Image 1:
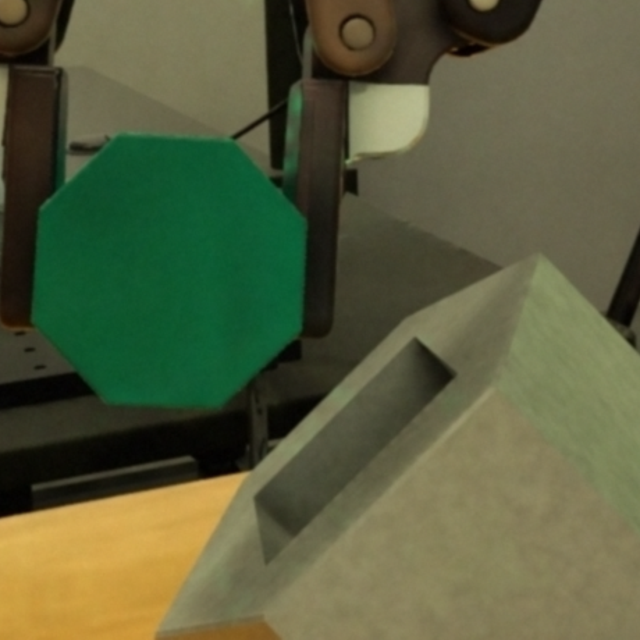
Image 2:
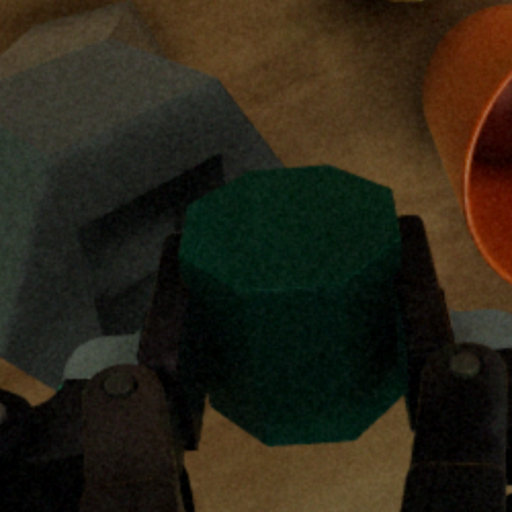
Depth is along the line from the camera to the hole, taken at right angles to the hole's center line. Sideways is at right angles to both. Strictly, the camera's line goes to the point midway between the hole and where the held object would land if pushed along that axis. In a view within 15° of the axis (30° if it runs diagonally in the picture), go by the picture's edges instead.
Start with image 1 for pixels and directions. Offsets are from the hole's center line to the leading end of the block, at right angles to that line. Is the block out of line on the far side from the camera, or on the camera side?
On the camera side, 10.4 mm.
